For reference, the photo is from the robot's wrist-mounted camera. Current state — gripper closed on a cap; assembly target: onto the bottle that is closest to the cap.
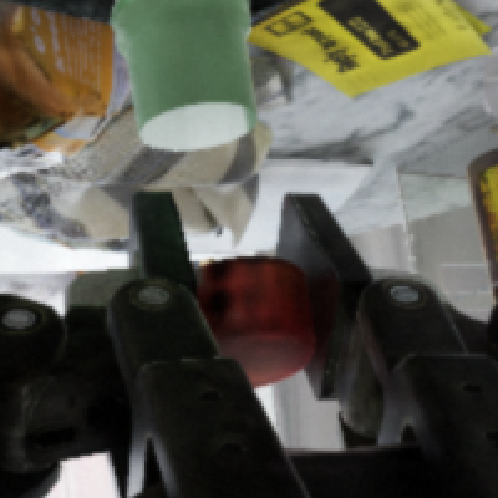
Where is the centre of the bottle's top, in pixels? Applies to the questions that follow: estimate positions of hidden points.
[198, 128]
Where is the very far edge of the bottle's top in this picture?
[202, 149]
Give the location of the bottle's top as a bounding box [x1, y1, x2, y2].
[138, 102, 258, 151]
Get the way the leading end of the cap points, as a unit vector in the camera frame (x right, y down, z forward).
[-0.03, -0.80, 0.60]
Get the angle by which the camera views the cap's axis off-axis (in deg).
60.7°
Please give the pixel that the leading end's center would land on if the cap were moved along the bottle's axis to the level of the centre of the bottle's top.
[212, 126]
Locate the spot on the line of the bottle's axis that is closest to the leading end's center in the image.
[222, 294]
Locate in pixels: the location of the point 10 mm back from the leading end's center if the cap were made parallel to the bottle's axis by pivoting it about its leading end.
[245, 350]
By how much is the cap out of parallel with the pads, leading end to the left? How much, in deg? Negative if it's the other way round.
1.0
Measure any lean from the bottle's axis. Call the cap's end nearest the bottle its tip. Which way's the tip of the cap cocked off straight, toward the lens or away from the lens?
Away
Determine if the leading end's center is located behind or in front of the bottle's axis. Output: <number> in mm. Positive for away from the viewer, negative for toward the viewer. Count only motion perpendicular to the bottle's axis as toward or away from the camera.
-0.1
